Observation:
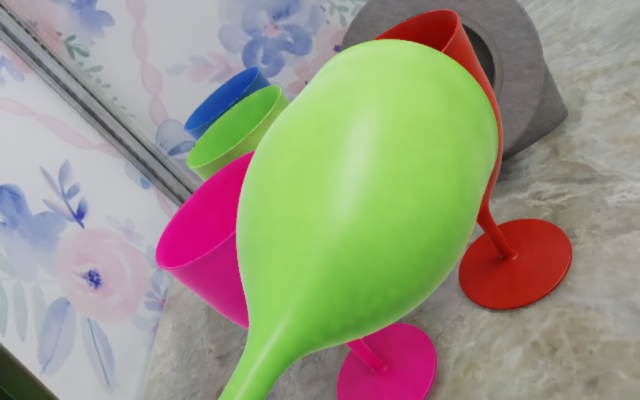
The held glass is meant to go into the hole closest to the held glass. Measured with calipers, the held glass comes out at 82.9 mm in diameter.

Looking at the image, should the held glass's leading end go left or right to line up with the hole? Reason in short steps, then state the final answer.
Leading end at (393, 139), hole at (433, 80)
Gap along the axis ≈ 171.1 mm
Pushed straight in, it lands at (429, 87)
Its miss has a component of 3.9 px left
Scale that way ≈ 1.41 px/mm
Offset = 3.9 / 1.41 = 2.8 mm
So: Right
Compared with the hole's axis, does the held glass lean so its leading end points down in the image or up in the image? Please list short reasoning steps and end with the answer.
Leading end at (393, 139)
50 mm back along its center line: (354, 205)
If it were straight, that would be at (369, 173)
The difference has a component of 35.1 px down in the image
At about 2.85 px/mm, that's 35.1 / 2.85 = 12.3 mm
Its tail end leans asin(12.3 / 50) = 14° that way, so its leading end points up in the image
So: Up
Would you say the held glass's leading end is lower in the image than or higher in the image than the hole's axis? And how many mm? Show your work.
Leading end at (393, 139), hole at (433, 80)
Gap along the axis ≈ 171.1 mm
Pushed straight in, it lands at (429, 87)
Its miss has a component of 6.3 px down in the image
Scale that way ≈ 1.42 px/mm
Offset = 6.3 / 1.42 = 4.4 mm
So: 4.4 mm lower
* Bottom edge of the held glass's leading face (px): (394, 220)
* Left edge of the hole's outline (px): (375, 78)
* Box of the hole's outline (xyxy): [375, 18, 495, 138]
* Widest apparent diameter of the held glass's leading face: 202 px
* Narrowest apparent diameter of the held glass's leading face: 176 px
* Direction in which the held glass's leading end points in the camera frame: [0.37, -0.54, 0.76]
